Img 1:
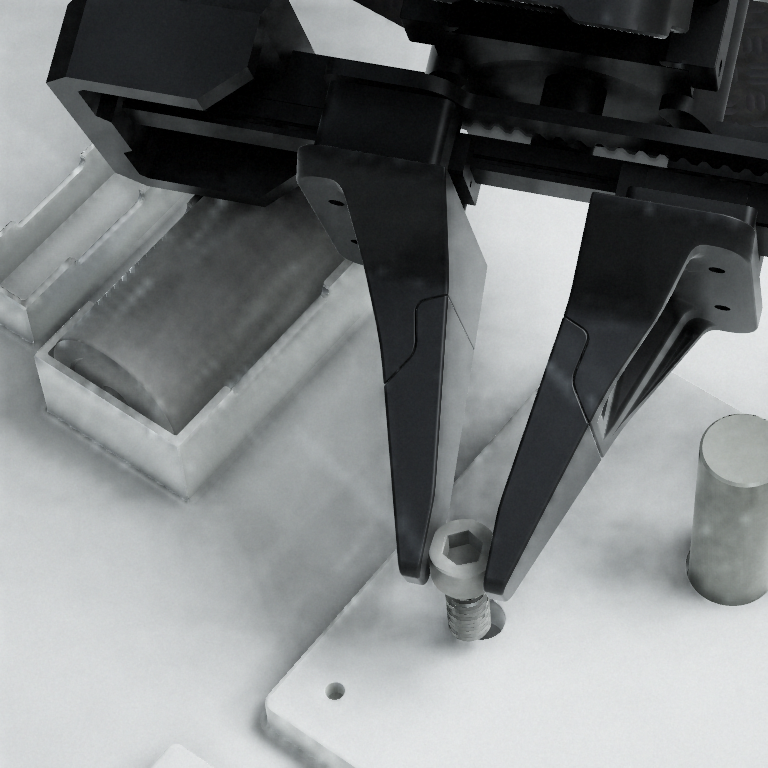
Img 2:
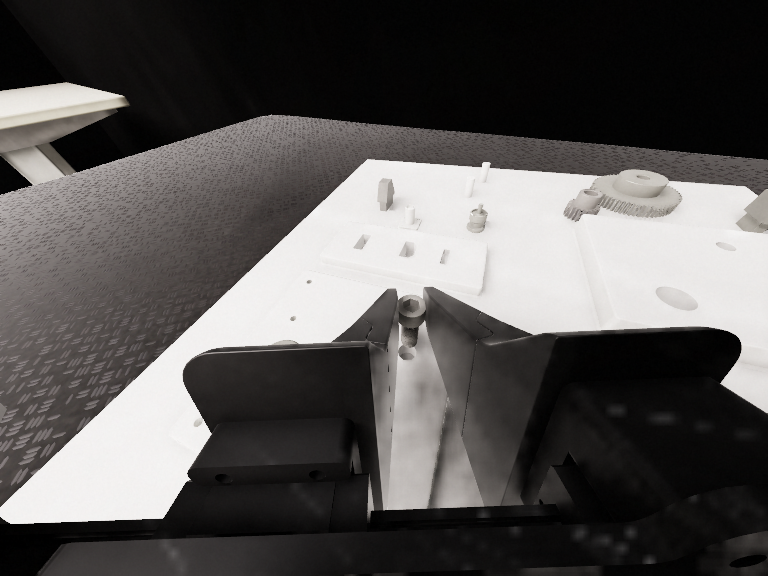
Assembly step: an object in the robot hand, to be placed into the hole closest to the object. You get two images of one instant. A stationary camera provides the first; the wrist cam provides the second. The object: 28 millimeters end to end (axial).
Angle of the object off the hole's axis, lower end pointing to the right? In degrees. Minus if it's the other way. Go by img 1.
1

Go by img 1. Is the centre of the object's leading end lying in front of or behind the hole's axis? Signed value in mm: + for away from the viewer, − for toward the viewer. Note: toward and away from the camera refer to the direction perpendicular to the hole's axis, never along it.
-3

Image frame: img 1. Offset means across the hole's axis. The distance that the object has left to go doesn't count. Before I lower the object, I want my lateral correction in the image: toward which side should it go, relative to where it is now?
The right.

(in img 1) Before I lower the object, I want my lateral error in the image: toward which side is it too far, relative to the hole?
The left.

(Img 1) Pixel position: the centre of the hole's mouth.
(481, 618)

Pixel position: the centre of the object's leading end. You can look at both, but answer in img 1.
(469, 624)

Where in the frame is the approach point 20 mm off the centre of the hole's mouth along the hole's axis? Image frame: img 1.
(480, 565)

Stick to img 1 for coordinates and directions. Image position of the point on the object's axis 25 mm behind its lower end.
(463, 556)

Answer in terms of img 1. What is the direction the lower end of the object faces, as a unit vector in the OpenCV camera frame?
[0.07, 0.57, 0.82]

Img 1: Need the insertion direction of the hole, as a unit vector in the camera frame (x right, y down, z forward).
[0.05, 0.57, 0.82]

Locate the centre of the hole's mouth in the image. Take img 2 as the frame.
(407, 351)

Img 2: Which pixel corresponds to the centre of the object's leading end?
(409, 340)

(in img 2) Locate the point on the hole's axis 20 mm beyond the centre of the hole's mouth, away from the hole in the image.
(407, 330)

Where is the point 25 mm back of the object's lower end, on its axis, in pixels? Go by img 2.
(411, 309)

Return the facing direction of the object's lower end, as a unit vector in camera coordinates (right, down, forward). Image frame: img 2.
[0.04, 0.69, 0.72]

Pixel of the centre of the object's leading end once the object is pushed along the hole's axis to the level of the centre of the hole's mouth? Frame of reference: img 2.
(408, 344)

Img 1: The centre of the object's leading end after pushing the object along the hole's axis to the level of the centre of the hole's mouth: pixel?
(470, 634)
